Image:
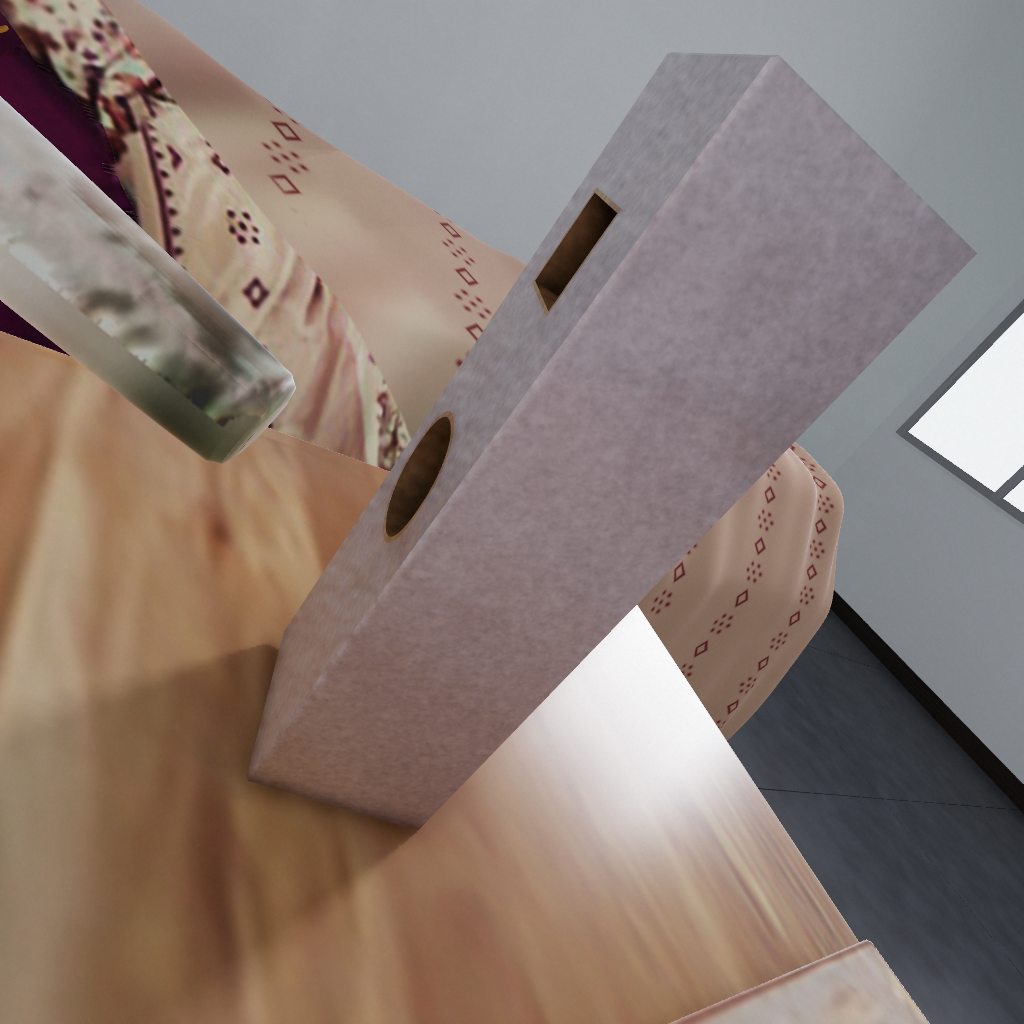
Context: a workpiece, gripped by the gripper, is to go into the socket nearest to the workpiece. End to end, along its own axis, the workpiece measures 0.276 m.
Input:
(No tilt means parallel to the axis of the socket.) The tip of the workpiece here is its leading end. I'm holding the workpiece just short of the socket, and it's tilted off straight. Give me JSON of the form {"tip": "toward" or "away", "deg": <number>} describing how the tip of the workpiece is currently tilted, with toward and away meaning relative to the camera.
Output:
{"tip": "toward", "deg": 7}
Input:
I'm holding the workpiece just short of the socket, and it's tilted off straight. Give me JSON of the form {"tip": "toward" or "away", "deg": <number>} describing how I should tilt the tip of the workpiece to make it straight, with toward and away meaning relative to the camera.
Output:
{"tip": "away", "deg": 7}
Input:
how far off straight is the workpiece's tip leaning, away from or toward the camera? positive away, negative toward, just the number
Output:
-7°
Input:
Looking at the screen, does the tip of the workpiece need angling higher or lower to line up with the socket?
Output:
Higher
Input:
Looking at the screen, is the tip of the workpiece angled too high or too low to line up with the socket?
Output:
Too low
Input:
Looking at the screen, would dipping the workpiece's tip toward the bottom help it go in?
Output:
No
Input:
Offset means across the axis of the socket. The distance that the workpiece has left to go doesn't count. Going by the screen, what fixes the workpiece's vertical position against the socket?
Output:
Bring it higher
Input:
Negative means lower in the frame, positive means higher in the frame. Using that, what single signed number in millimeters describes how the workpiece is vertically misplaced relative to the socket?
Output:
-5.4 mm
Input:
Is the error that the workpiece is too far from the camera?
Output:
Yes
